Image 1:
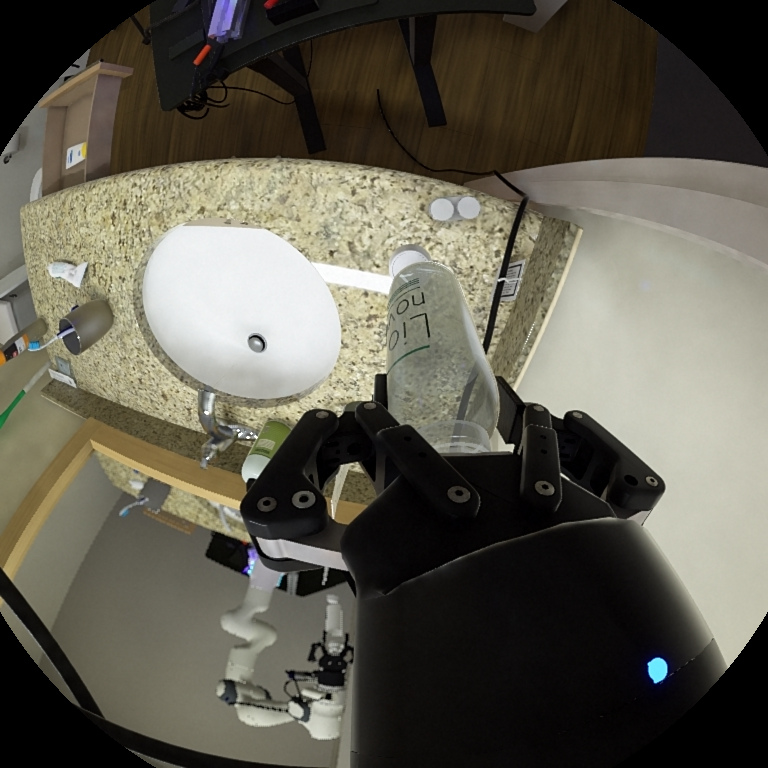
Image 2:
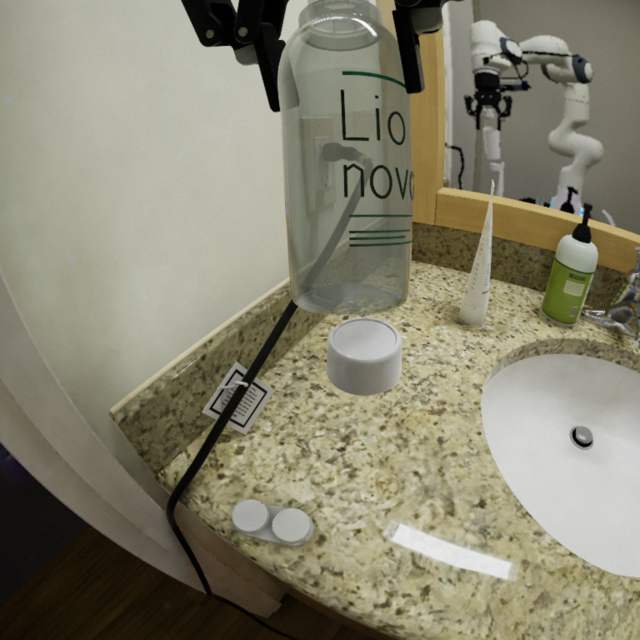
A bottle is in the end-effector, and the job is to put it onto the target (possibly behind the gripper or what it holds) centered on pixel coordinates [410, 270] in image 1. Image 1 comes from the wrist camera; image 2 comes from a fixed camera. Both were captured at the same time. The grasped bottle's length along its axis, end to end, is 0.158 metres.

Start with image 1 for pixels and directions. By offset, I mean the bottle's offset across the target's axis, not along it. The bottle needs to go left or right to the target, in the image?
Left
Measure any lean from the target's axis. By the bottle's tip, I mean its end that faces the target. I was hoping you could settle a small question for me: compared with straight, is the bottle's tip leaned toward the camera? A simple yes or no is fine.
Yes
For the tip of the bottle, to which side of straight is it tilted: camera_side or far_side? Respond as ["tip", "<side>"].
["tip", "camera_side"]
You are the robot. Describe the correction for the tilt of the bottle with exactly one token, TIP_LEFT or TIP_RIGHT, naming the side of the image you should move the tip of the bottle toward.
TIP_RIGHT
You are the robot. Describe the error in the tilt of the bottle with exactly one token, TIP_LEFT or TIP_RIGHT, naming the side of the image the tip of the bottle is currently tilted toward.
TIP_LEFT
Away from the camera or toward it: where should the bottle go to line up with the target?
Toward it
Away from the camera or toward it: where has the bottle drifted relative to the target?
Away from it
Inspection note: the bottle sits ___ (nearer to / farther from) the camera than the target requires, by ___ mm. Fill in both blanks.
Farther from, 15.8 mm
